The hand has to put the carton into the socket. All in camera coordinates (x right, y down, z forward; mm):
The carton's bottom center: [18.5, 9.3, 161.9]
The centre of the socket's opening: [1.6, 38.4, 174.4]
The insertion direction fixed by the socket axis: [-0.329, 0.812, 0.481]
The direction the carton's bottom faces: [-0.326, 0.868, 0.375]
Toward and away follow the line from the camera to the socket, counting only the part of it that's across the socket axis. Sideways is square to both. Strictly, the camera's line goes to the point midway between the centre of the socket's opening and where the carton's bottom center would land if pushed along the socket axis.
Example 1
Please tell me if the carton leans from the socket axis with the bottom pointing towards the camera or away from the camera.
Towards
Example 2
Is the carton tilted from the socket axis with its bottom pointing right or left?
Right
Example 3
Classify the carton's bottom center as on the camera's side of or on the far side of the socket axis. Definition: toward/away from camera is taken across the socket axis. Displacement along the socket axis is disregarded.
Far side
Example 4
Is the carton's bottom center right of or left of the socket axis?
Right
